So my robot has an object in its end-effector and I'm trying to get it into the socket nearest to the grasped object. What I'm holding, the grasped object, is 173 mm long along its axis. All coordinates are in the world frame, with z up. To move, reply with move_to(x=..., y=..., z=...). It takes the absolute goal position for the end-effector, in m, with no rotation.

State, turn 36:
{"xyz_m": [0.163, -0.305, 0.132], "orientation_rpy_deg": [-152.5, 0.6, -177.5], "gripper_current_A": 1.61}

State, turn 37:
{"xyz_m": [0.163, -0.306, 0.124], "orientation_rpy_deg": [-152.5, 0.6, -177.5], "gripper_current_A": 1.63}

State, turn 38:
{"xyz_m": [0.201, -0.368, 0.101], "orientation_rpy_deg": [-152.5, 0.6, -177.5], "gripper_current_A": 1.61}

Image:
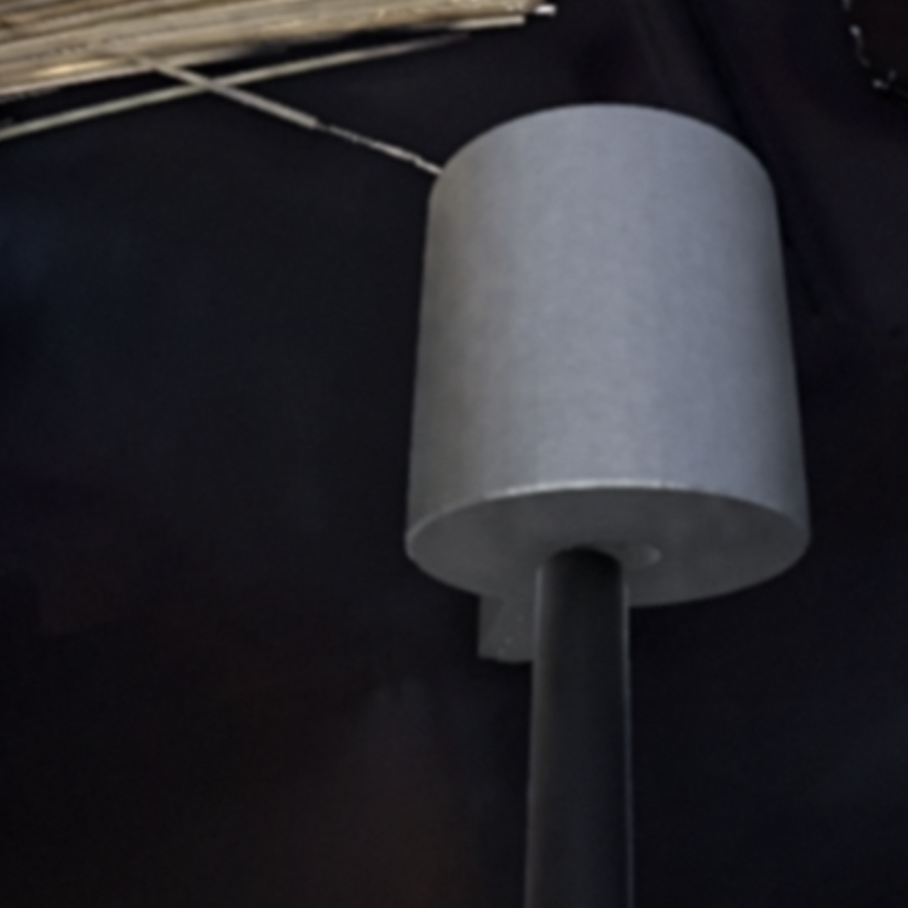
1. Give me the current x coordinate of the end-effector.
0.201
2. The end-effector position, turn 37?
[0.163, -0.306, 0.124]
